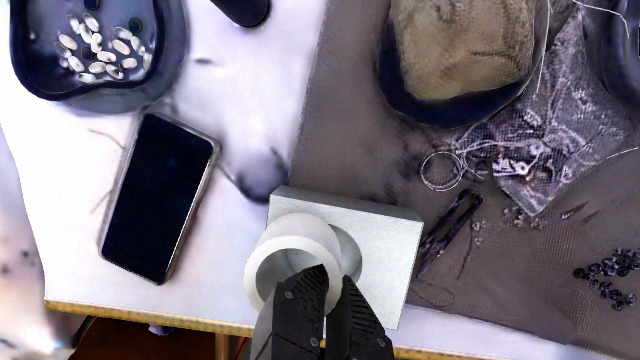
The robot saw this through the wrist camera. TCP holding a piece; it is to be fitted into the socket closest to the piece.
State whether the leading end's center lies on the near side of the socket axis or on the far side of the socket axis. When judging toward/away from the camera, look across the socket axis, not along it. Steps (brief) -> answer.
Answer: Leading end at [299, 251], socket at [320, 262]
Gap along the axis ≈ 7.3 mm
Pushed straight in, it lands at [301, 247]
Its miss has a component of 8.4 px to the near side
Scale that way ≈ 1.13 px/mm
Offset = 8.4 / 1.13 = 7.4 mm
Final answer: Near side

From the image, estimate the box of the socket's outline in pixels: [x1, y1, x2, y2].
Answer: [280, 222, 362, 299]

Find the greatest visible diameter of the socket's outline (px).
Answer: 83 px

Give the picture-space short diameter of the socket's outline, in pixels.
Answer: 76 px

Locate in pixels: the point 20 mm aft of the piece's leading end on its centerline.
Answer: [296, 263]

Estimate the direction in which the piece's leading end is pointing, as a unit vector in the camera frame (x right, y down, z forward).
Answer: [0.04, -0.20, 0.98]

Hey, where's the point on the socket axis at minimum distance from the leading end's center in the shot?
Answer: [319, 266]
